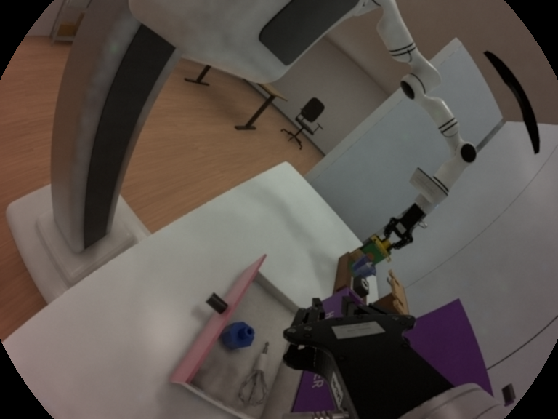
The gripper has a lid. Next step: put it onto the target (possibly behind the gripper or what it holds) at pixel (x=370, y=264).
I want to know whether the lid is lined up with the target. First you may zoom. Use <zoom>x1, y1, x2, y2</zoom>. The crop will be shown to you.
<zoom>310, 220, 410, 320</zoom>
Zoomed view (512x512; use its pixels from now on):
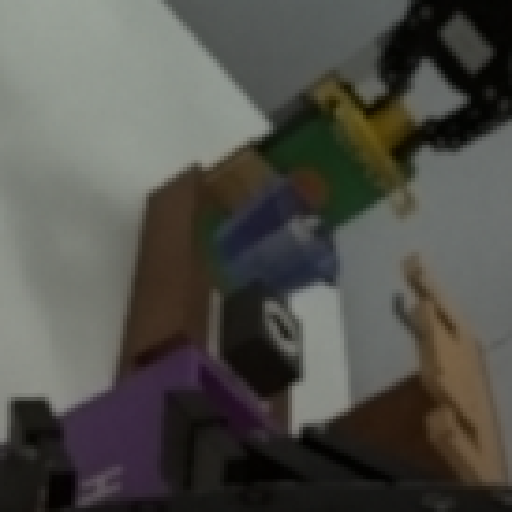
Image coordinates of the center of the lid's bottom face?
(357, 155)
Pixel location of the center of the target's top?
(308, 226)
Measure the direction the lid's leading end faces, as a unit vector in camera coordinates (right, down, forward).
[-0.78, 0.58, 0.23]
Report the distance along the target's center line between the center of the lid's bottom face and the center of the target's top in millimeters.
44.2 mm
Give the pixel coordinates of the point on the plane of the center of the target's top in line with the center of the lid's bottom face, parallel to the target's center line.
(292, 198)
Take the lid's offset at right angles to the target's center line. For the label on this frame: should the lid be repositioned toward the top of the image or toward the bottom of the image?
Bottom
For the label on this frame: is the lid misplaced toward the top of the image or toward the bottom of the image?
Top
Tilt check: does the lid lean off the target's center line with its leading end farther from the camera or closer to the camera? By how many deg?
Closer, 15°
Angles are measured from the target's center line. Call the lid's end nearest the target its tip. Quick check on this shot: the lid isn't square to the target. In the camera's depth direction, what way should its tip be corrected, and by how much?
Away from the camera, 15°
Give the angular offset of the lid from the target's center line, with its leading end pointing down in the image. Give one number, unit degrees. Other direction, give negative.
1
